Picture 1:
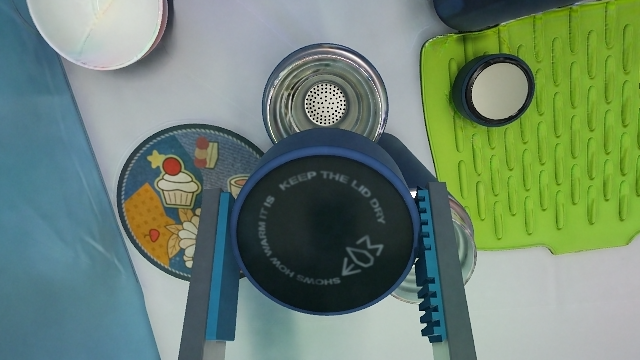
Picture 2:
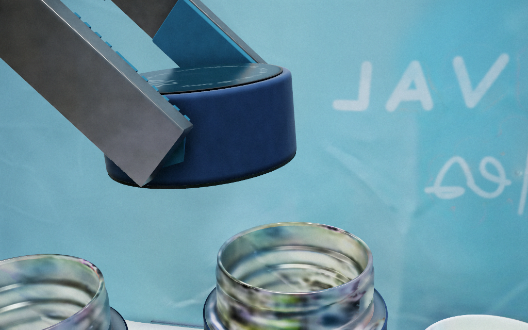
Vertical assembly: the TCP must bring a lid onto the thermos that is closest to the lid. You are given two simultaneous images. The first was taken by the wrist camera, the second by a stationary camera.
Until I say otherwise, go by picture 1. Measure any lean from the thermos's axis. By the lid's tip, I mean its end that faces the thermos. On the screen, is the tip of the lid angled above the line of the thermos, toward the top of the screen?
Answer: Yes
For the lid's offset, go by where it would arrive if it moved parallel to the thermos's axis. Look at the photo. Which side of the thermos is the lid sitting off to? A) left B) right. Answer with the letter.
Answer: B
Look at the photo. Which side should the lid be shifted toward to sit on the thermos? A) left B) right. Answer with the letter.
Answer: A
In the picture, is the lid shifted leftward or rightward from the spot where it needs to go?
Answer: It's shifted rightward.
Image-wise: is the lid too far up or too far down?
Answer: Too far down
